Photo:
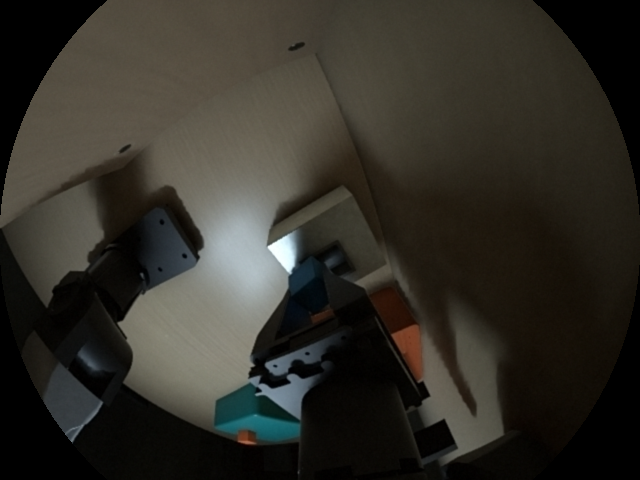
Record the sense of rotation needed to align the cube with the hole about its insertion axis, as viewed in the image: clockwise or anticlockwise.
clockwise
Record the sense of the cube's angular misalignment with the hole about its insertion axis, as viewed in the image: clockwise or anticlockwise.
anticlockwise
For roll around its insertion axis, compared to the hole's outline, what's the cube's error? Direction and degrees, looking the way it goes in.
Counterclockwise 14°
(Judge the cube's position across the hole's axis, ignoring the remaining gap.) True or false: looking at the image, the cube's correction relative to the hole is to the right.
True
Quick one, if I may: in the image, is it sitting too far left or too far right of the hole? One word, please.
left
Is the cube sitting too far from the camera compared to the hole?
Yes
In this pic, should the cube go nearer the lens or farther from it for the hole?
Nearer
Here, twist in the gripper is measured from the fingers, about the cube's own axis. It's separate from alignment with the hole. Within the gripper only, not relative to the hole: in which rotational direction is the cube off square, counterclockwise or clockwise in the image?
Counterclockwise
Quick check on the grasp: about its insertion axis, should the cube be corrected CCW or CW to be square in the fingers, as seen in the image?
CW
